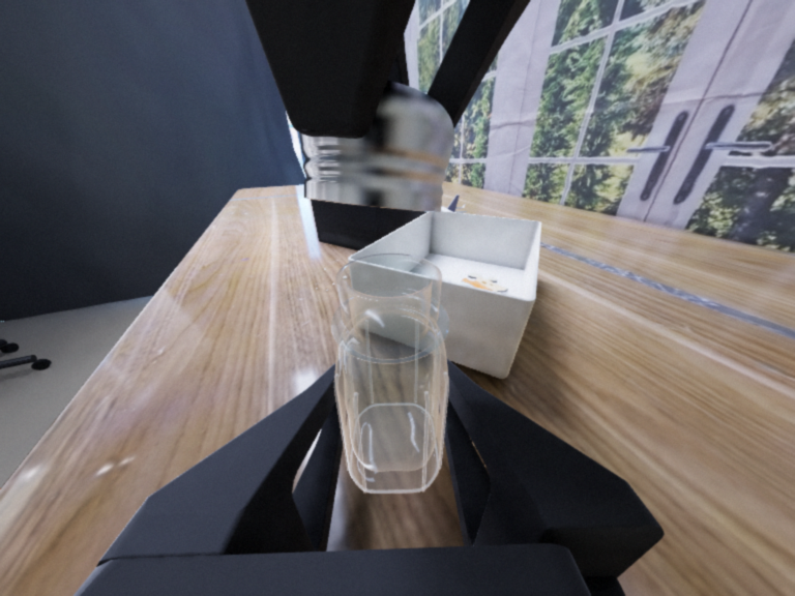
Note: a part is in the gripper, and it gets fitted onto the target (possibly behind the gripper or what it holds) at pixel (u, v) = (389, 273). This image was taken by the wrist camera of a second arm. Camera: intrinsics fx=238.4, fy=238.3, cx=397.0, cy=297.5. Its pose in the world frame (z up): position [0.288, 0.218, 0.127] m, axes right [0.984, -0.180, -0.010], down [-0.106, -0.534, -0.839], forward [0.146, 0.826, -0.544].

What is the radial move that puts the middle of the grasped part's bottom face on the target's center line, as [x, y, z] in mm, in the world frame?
[2.8, -2.8, 0.0]
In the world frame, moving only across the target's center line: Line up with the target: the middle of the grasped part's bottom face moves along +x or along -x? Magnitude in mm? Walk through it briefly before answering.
Move right ≈ 3.1 mm, along [0.99, -0.11, 0.00]
Move farther from the camera ≈ -2.5 mm, along [0.11, 0.99, 0.00]
x: 3.1 × 0.99 + -2.5 × 0.11 = 2.8 mm
So: +x, 2.8 mm
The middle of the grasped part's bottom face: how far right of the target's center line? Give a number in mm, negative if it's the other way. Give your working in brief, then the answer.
Leading end at (374, 204), target at (389, 273)
Gap along the axis ≈ 18.2 mm
Pushed straight on, it lands at (378, 269)
Its miss has a component of 10.6 px left
Scale that way ≈ 3.45 px/mm
Offset = 10.6 / 3.45 = 3.1 mm
So: -3.1
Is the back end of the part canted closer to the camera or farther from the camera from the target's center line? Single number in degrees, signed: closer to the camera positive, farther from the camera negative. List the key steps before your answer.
If it were straight, the part would be seen about 78° from end-on
It's seen about 89° from end-on
Its back end leans 89 - 78 = 11° farther from the camera, so its leading end points closer to the camera
So: -11
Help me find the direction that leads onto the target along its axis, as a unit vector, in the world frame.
[0.00, 0.00, -1.00]
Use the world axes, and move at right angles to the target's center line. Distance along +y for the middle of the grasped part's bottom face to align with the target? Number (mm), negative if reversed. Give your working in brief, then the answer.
Move right ≈ 3.1 mm, along [0.99, -0.11, 0.00]
Move farther from the camera ≈ -2.5 mm, along [0.11, 0.99, 0.00]
y: 3.1 × -0.11 + -2.5 × 0.99 = -2.8 mm
So: -2.8
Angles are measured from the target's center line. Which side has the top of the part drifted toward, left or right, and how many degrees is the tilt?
Right, 7°
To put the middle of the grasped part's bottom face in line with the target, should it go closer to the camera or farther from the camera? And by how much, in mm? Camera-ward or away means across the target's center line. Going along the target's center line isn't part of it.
Closer, 2.5 mm
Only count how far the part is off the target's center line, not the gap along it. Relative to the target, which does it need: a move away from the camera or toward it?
toward
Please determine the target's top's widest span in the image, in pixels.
106 px
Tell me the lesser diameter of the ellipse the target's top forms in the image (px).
49 px
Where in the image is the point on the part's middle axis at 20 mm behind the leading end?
(380, 108)
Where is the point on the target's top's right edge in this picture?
(441, 271)
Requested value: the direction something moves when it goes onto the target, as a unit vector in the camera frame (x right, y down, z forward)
[0.01, 0.84, 0.54]
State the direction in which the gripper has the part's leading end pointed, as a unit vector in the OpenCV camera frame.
[-0.10, 0.92, 0.37]
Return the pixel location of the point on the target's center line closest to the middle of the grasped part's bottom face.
(387, 206)
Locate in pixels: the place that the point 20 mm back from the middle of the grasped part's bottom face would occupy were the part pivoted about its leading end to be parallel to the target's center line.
(368, 103)
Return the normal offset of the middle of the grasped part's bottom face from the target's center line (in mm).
3.9 mm
